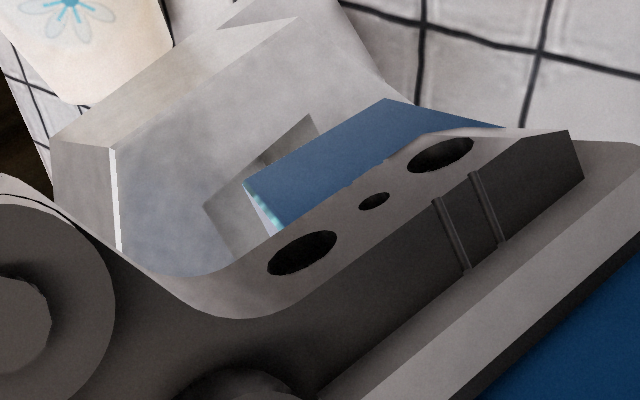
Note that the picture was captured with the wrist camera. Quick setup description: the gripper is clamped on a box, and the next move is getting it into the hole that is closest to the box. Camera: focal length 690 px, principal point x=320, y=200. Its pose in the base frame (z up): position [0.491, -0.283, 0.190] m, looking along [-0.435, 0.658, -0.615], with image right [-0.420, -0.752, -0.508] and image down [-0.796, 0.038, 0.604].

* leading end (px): x=362, y=243
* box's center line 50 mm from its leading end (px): x=465, y=336
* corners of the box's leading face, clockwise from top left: x=237, y=176, x=381, y=98, x=471, y=301, x=345, y=376
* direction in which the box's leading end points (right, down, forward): [-0.26, -0.23, 0.94]
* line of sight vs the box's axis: 25 deg
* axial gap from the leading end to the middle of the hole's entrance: 22.4 mm
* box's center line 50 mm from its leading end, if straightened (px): x=560, y=291
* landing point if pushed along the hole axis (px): x=303, y=228
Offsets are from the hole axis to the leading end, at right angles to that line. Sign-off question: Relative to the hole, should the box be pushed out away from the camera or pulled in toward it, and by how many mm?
Out away from the camera, 2.5 mm
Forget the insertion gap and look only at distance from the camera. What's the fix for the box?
Move it away from the camera.
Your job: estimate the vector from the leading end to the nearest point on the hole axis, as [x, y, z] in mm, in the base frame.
[-4.4, 0.4, 1.4]
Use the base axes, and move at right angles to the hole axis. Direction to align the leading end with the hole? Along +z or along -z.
+z
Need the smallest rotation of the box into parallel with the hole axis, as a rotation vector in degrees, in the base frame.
[22, -2, -7]
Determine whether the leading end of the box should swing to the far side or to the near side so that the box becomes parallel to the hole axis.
near side
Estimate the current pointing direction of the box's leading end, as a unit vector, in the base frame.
[-0.11, 0.80, -0.58]
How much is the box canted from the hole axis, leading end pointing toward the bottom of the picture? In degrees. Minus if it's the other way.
-12
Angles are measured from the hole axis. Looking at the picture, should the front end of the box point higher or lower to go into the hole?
lower
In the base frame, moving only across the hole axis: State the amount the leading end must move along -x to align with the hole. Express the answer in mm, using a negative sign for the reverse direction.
4.4
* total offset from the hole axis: 4.7 mm
